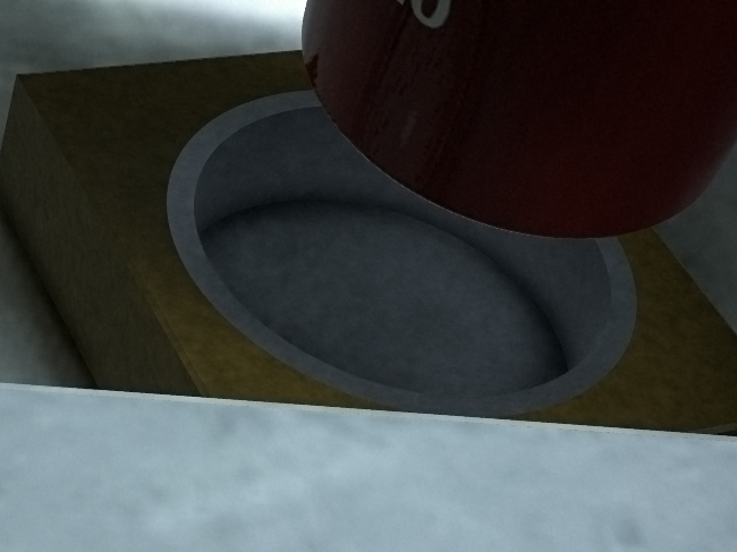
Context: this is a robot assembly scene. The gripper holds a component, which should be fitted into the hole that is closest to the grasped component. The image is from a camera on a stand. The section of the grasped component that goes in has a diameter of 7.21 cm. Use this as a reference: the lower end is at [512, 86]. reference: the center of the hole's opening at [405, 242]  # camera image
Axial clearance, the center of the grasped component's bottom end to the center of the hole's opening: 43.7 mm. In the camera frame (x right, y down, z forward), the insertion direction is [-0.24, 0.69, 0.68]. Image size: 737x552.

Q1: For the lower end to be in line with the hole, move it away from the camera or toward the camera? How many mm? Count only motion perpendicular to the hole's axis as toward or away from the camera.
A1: Away, 9.3 mm
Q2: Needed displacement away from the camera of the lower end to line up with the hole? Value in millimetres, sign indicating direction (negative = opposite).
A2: 9.3
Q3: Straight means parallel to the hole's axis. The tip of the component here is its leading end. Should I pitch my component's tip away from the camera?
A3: No.
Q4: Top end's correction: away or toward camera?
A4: away
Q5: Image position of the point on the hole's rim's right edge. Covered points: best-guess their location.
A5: [608, 319]
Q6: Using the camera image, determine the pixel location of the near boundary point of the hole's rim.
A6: [353, 374]
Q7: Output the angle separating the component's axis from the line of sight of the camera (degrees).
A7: 51.8°
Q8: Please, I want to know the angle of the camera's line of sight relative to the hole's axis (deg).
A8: 52.4°
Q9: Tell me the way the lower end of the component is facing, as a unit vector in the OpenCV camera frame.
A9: [-0.23, 0.63, 0.74]
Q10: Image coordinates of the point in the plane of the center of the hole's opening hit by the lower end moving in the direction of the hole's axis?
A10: [433, 289]
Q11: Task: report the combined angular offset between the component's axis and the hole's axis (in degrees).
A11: 5.0°
